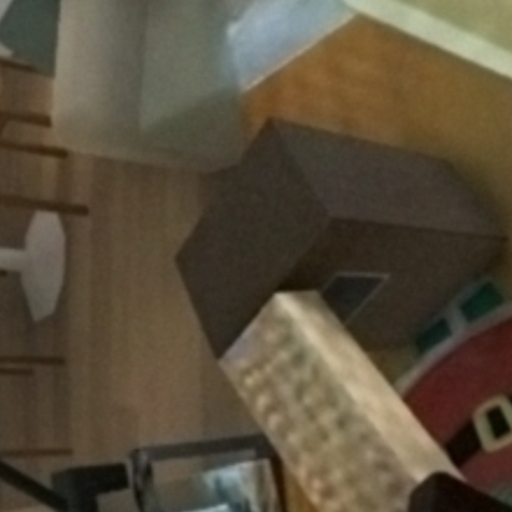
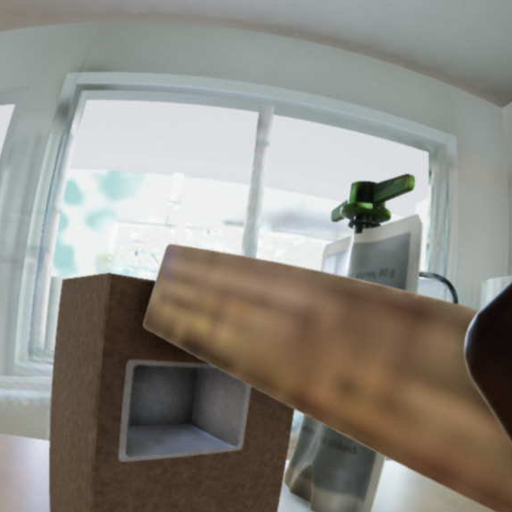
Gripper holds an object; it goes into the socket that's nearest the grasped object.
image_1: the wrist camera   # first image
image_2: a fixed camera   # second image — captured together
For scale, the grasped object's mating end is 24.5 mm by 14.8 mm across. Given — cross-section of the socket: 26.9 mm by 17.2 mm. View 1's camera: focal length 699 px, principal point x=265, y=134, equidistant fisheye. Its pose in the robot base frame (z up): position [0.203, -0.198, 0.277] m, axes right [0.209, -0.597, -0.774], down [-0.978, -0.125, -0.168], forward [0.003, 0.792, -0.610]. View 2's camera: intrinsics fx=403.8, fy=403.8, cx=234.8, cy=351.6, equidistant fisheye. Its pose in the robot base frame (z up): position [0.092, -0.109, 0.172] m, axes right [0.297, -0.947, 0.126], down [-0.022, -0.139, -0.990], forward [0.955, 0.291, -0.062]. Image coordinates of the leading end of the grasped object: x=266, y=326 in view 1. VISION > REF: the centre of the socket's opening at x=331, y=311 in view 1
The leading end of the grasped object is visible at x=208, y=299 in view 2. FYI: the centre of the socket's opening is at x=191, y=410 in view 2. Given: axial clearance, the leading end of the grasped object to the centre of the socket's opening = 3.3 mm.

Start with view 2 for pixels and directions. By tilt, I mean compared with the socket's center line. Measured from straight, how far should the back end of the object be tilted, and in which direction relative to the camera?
4°, toward the camera
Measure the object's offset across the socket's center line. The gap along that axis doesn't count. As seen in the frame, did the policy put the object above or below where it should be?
Above
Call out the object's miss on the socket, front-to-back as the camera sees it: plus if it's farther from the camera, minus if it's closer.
-5 mm
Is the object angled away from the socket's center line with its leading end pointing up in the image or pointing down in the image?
Up
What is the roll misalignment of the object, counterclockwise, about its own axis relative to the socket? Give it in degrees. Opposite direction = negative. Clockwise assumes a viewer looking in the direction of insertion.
-5
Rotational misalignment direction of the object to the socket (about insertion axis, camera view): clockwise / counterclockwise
clockwise
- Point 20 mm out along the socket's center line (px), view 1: x=367, y=377
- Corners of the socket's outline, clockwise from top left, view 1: x=337, y=275, x=386, y=277, x=326, y=342, x=276, y=344
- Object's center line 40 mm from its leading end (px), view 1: x=370, y=468
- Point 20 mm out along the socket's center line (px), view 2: x=259, y=440
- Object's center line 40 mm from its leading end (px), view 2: x=408, y=372
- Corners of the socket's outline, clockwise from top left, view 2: x=133, y=364, x=248, y=369, x=238, y=446, x=125, y=457
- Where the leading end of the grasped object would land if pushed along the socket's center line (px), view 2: x=198, y=299
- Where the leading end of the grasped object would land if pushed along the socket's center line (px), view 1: x=260, y=314
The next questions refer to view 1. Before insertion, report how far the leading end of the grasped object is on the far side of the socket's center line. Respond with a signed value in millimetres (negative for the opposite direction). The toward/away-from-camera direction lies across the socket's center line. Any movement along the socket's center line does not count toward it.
-15
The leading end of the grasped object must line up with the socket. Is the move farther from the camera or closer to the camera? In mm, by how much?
Farther, 15 mm
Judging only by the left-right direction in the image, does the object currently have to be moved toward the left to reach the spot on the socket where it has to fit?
No
